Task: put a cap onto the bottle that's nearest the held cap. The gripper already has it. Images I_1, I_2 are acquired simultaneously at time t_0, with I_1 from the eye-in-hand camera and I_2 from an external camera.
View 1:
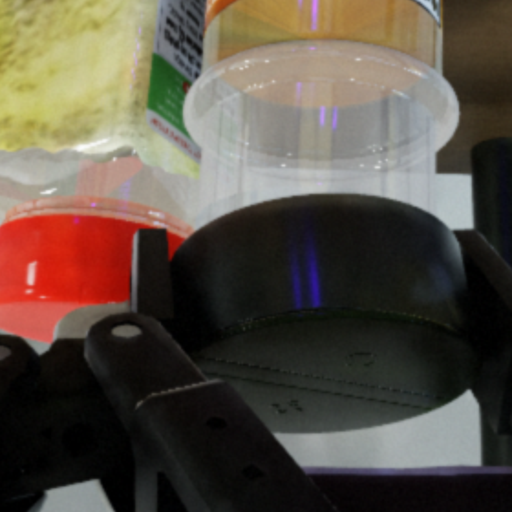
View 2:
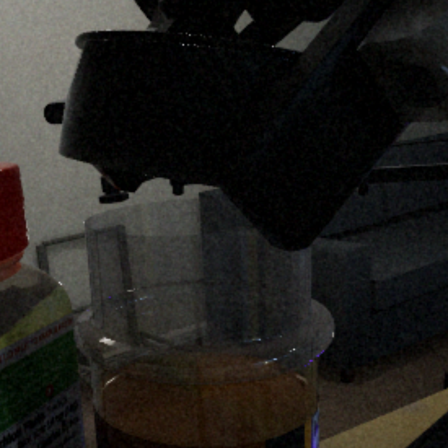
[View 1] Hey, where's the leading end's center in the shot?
[310, 273]
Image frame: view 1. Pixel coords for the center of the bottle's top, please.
[317, 135]
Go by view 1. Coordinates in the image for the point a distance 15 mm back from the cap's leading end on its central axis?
[317, 345]
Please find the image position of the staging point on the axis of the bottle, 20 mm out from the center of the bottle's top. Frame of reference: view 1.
[314, 228]
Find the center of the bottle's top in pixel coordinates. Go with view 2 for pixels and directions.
[198, 308]
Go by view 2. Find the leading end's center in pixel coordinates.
[190, 173]
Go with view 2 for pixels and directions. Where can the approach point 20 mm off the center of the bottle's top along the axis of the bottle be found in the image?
[194, 217]
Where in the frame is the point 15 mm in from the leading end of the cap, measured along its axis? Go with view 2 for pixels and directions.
[205, 98]
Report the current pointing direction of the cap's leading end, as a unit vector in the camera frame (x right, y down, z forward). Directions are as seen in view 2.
[-0.15, 0.96, 0.25]
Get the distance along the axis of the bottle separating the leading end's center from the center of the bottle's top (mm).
29
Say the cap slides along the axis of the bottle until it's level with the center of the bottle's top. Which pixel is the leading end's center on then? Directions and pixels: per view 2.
[196, 308]
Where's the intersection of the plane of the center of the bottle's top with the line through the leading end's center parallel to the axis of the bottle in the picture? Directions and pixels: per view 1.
[315, 136]
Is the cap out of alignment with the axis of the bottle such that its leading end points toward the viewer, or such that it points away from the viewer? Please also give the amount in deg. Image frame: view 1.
12° away
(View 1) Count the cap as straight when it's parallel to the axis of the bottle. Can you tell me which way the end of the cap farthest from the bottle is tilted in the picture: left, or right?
Right
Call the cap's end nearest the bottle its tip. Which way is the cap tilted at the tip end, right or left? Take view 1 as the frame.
Left
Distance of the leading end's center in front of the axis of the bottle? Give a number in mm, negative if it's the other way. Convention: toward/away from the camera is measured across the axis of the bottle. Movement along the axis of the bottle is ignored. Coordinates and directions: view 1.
0
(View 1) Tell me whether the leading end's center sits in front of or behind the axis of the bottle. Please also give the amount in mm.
0 mm
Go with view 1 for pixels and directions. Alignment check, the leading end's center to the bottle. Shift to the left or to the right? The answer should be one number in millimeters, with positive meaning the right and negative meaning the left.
0
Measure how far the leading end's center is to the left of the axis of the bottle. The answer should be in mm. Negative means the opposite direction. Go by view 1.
0
